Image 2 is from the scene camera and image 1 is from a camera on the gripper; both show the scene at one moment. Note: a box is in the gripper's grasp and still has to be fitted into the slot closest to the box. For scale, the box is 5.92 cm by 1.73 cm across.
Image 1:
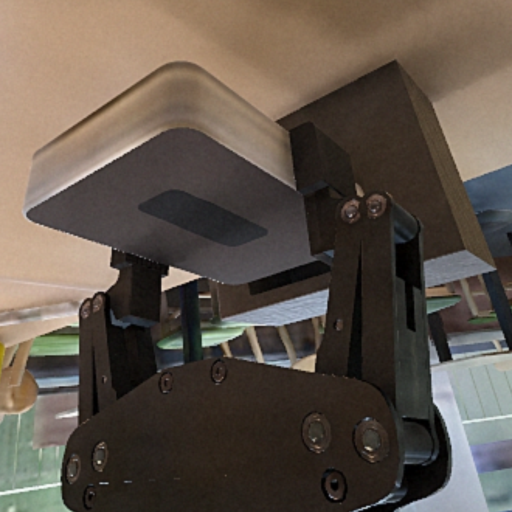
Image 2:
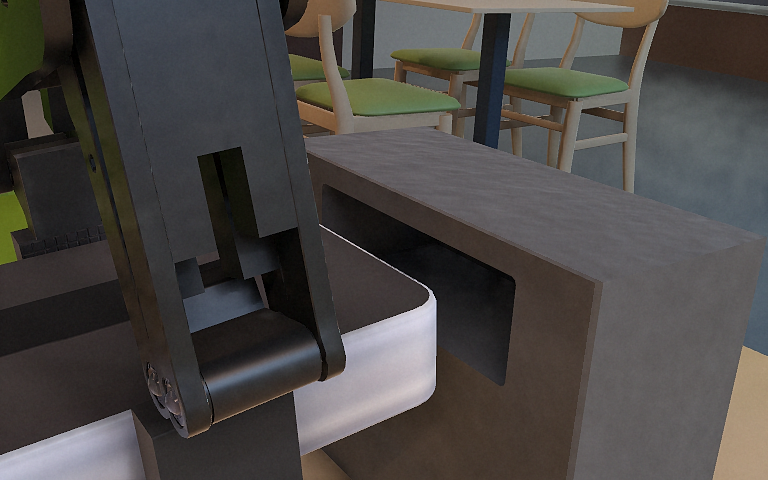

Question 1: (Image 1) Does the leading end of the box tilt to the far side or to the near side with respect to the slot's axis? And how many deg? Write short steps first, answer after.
Leading end at (297, 242)
50 mm back along its center line: (202, 196)
If it were straight, that would be at (203, 209)
The difference has a component of 6.3 px to the far side
At about 2.54 px/mm, that's 6.3 / 2.54 = 2.5 mm
Its back end leans asin(2.5 / 50) = 3° that way, so its leading end points to the near side
Answer: 3° to the near side

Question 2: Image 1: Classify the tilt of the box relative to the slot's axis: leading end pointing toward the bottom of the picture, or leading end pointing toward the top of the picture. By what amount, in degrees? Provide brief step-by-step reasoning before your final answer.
Leading end at (297, 242)
50 mm back along its center line: (202, 196)
If it were straight, that would be at (203, 209)
The difference has a component of 12.5 px toward the top of the picture
At about 3.6 px/mm, that's 12.5 / 3.6 = 3.5 mm
Its back end leans asin(3.5 / 50) = 4° that way, so its leading end points toward the bottom of the picture
Answer: 4° down

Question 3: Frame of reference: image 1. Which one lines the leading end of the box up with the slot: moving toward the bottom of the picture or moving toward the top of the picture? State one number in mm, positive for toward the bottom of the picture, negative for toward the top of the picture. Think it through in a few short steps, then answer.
Leading end at (297, 242), slot at (313, 248)
Gap along the axis ≈ 11.0 mm
Pushed straight in, it lands at (313, 248)
Its miss has a component of 0.1 px toward the top of the picture
Scale that way ≈ 2.74 px/mm
Offset = 0.1 / 2.74 = 0.0 mm
Answer: 0.0

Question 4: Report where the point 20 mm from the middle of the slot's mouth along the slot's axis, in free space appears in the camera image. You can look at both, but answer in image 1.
(283, 237)

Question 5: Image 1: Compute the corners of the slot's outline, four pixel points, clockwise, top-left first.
(243, 246), (384, 194), (401, 250), (250, 296)

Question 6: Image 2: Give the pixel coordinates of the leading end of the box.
(353, 282)

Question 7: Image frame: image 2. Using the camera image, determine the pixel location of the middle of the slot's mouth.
(401, 271)

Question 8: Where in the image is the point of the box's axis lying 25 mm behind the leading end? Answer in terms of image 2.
(230, 321)

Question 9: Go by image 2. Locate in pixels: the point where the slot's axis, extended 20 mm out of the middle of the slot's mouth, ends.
(311, 291)

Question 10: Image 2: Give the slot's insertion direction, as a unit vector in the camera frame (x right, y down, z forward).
[0.83, -0.16, 0.54]

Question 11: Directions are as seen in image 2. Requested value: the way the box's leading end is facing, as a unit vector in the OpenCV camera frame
[0.82, -0.24, 0.51]

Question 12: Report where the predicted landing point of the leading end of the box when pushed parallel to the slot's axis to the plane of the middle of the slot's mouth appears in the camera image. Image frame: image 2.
(401, 272)
